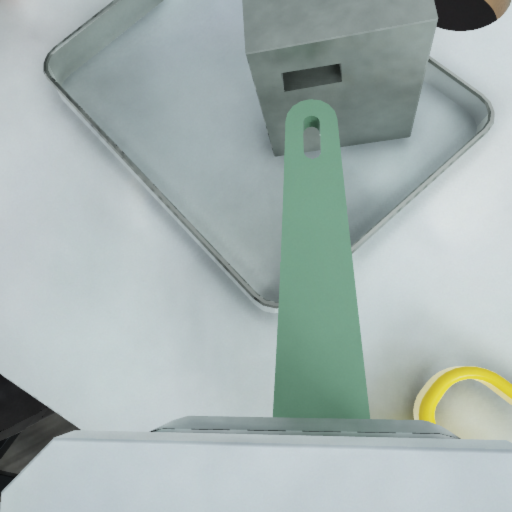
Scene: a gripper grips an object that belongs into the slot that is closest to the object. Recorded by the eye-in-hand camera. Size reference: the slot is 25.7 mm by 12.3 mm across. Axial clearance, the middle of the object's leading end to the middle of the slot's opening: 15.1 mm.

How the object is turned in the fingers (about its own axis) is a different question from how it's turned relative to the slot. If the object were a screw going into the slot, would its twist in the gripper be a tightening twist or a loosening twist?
It would be a tightening twist of 3 degrees.
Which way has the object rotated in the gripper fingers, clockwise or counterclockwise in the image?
Clockwise
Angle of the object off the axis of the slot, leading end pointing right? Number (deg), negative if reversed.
4
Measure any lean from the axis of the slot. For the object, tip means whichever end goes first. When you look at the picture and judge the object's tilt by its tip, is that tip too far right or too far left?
The tip is too far right.
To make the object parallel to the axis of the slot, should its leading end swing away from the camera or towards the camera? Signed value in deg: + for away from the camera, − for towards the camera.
-1
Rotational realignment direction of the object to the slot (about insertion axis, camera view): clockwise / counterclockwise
counterclockwise
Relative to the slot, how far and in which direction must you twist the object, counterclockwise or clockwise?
Twist it 4° counterclockwise.
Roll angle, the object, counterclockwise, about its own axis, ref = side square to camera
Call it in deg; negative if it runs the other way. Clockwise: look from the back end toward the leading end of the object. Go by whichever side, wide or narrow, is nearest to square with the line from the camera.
-2
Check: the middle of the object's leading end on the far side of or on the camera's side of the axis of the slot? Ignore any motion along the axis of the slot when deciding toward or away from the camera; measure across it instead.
Camera's side
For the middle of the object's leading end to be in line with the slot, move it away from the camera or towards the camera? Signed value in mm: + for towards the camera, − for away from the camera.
-1.7
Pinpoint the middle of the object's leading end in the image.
(310, 105)
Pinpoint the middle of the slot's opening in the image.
(311, 77)
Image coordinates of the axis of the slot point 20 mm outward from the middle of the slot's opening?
(316, 116)
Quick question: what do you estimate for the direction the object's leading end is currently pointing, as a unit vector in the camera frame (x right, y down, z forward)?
[0.01, -0.94, 0.33]
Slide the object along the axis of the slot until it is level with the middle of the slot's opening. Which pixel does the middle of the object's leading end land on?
(307, 75)
